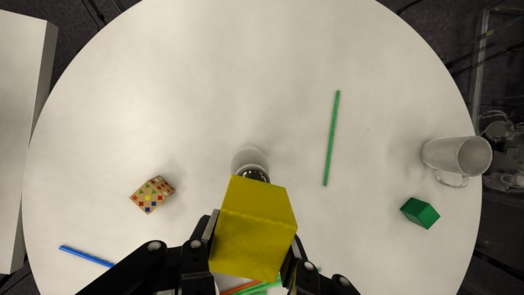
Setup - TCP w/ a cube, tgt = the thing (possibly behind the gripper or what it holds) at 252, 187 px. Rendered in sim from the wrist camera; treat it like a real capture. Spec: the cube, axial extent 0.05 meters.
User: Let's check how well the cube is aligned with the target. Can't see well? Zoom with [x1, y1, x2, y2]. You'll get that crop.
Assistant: [210, 130, 340, 260]
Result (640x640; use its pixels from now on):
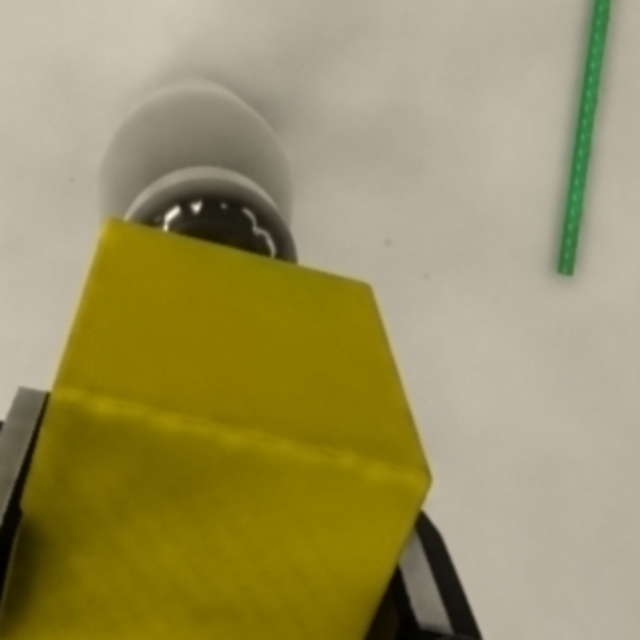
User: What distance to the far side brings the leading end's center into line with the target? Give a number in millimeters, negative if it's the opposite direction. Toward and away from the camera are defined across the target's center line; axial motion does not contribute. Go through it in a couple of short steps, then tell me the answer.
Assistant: Leading end at (204, 362), target at (207, 281)
Gap along the axis ≈ 30.1 mm
Pushed straight on, it lands at (200, 312)
Its miss has a component of 29.8 px to the far side
Scale that way ≈ 4.46 px/mm
Offset = 29.8 / 4.46 = 6.7 mm
Final answer: -6.7
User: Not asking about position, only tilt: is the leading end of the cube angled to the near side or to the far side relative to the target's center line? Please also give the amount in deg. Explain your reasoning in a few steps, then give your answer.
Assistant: Leading end at (204, 362)
50 mm back along its center line: (195, 588)
If it were straight, that would be at (218, 507)
The difference has a component of 82.6 px to the far side
At about 7.5 px/mm, that's 82.6 / 7.5 = 11.0 mm
Its rear end leans asin(11.0 / 50) = 13° that way, so its leading end points to the near side
Final answer: Near side, 13 degrees
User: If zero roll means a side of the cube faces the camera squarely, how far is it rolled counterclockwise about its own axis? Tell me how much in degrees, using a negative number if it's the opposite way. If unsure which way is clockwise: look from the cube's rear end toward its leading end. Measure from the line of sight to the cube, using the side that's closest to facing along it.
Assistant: -14
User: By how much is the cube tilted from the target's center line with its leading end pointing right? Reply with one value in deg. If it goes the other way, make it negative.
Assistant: 5
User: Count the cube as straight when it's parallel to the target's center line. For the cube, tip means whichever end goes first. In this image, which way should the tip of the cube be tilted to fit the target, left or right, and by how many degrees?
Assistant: Left, 5 degrees
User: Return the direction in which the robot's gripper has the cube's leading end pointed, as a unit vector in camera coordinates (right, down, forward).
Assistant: [-0.03, -0.28, 0.96]
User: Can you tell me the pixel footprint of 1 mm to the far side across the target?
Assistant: 4.5
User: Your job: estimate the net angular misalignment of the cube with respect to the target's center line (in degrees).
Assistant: 14 degrees
